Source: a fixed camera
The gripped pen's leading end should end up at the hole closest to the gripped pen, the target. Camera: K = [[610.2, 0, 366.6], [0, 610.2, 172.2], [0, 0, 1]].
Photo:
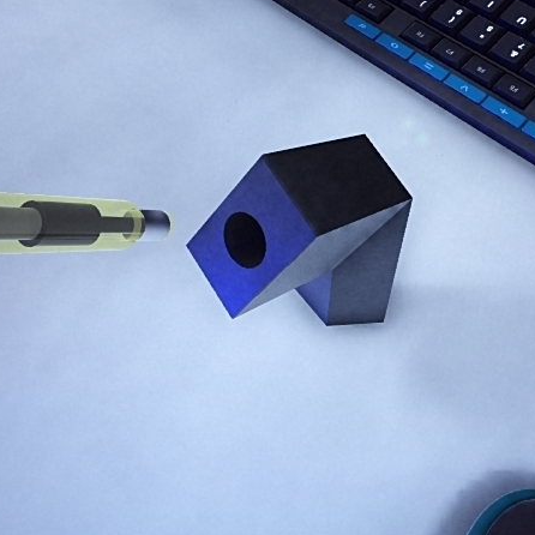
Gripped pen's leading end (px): (162, 225)
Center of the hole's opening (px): (244, 240)
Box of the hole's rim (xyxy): [223, 211, 266, 268]
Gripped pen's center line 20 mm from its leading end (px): (85, 224)
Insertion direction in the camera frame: [0.55, -0.16, 0.82]
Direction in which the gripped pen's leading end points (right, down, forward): [0.39, 0.09, 0.92]
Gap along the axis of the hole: 19.2 mm
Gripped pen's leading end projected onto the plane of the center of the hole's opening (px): (229, 206)
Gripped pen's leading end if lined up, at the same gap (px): (178, 263)
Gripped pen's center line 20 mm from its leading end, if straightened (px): (72, 251)
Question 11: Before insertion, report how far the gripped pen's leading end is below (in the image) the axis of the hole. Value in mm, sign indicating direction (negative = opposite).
-8.5
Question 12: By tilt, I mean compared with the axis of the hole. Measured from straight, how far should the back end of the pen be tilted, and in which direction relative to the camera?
14°, away from the camera
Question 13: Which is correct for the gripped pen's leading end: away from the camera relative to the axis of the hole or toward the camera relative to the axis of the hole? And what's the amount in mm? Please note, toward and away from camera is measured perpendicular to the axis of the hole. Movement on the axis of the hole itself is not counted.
1.2 mm away
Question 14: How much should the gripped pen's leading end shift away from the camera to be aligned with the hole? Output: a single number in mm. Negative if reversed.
-1.2
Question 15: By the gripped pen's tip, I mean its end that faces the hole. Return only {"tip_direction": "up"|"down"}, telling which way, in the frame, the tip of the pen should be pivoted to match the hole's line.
{"tip_direction": "up"}
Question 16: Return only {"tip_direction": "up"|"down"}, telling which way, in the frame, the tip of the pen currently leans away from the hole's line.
{"tip_direction": "down"}
